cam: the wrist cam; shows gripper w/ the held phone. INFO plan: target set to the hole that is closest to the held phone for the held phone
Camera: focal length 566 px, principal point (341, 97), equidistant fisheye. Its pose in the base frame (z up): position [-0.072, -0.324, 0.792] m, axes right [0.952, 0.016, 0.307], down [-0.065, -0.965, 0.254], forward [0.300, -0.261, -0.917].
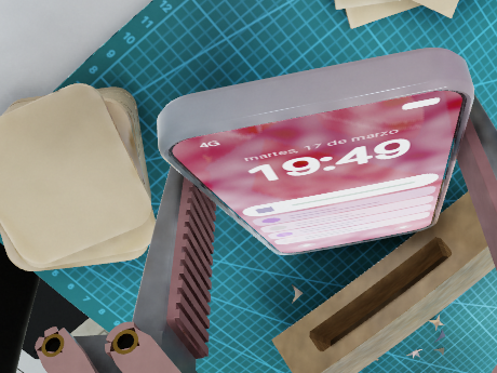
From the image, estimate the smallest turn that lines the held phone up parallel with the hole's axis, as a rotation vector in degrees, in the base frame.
[-8, -8, 4]
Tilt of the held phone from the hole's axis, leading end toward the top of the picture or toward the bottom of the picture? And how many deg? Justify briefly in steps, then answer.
Leading end at (354, 233)
50 mm back along its center line: (345, 207)
If it were straight, that would be at (322, 194)
The difference has a component of 13.9 px toward the bottom of the picture
At about 2.45 px/mm, that's 13.9 / 2.45 = 5.7 mm
Its back end leans asin(5.7 / 50) = 7° that way, so its leading end points toward the top of the picture
Final answer: up, 7°
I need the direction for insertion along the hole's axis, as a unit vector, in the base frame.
[0.47, -0.70, -0.54]
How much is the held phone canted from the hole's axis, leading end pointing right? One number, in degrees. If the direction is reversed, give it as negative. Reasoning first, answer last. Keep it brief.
Leading end at (354, 233)
50 mm back along its center line: (345, 207)
If it were straight, that would be at (322, 194)
The difference has a component of 22.7 px right
At about 2.55 px/mm, that's 22.7 / 2.55 = 8.9 mm
Its back end leans asin(8.9 / 50) = 10° that way, so its leading end points left
Final answer: -10
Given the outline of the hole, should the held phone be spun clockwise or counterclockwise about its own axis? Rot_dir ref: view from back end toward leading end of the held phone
counterclockwise
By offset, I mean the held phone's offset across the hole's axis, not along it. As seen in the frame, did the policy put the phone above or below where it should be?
Above
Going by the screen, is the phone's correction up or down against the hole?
The correction is down on the screen.
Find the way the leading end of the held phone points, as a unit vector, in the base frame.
[0.33, -0.64, -0.69]
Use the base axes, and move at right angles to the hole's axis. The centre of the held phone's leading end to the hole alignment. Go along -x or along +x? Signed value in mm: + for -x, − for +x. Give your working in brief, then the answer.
Move right ≈ 9.6 mm, along [0.86, 0.21, 0.47]
Move toward the bottom of the picture ≈ 28.3 mm, along [-0.21, -0.68, 0.70]
x: 9.6 × 0.86 + 28.3 × -0.21 = 2.3 mm
Final answer: -2.3
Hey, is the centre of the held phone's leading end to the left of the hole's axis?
yes
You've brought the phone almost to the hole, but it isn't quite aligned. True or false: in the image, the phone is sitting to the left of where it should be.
True
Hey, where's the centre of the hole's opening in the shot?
(380, 295)
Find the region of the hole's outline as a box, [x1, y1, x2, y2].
[307, 235, 453, 353]
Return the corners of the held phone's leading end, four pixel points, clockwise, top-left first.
(287, 234), (418, 209), (423, 231), (290, 256)
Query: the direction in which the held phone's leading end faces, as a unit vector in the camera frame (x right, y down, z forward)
[0.09, 0.43, 0.90]
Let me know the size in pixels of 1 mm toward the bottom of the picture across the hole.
2.1
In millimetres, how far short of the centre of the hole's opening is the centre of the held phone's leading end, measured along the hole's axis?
7.5 mm
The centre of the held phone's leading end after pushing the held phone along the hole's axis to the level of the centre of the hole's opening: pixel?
(358, 238)
